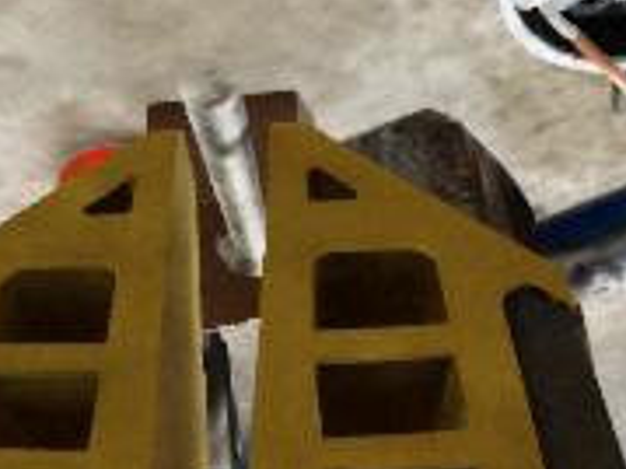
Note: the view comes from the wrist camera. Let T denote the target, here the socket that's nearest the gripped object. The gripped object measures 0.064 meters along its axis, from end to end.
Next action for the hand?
Swing the gripped object's back end 3° right and 11° down in the image, pivoting on its leading end. Move the gripped object 2.0 mm up in the image. Then push it straight in.
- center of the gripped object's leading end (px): [255, 252]
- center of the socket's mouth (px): [253, 246]
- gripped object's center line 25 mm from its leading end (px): [242, 206]
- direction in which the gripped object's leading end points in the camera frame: [0.07, 0.48, 0.88]
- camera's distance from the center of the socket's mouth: 17.7 cm
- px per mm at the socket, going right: 5.7
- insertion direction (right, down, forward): [0.01, 0.30, 0.95]
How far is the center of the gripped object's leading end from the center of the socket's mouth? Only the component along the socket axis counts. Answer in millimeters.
Unclear from nearly end-on: probably 22 to 41 mm. A look from the side would settle it.
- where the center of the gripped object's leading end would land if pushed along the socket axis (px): [256, 258]
